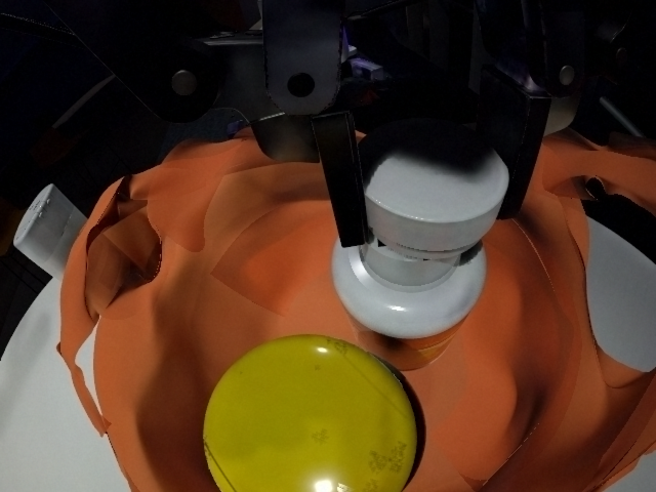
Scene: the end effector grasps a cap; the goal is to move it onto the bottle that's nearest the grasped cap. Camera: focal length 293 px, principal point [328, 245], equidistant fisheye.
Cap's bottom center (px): [426, 203]
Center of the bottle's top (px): [411, 212]
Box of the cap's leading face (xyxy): [362, 162, 488, 259]
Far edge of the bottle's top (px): [414, 174]
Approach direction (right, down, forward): [0.20, 0.56, 0.80]
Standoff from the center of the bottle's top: 1.7 mm
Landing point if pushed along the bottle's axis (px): [426, 207]
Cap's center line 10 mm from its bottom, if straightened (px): [428, 177]

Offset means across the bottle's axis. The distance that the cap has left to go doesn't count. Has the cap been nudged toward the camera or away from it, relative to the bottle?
Away from it

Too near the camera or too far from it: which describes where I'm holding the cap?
Too far from it.

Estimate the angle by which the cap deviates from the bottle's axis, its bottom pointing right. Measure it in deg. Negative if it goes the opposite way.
-1

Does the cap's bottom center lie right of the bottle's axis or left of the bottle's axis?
Right

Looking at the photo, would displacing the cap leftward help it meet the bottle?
Yes
